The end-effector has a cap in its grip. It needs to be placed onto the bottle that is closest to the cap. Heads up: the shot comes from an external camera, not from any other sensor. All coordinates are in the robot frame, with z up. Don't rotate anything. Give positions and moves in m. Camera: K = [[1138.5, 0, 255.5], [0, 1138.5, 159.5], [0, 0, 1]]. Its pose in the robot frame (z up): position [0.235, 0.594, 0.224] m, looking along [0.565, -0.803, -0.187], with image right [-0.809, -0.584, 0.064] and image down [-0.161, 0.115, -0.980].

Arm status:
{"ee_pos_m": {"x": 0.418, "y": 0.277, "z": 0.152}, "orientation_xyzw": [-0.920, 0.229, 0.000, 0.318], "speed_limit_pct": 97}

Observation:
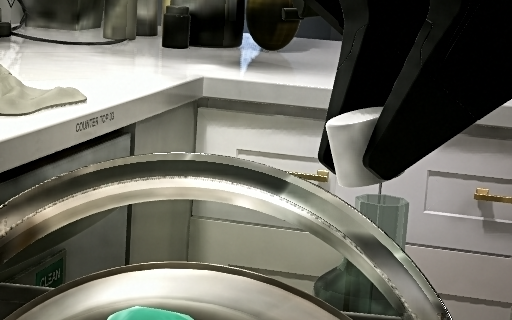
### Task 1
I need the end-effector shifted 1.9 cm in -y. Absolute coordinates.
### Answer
{"x": 0.418, "y": 0.258, "z": 0.152}
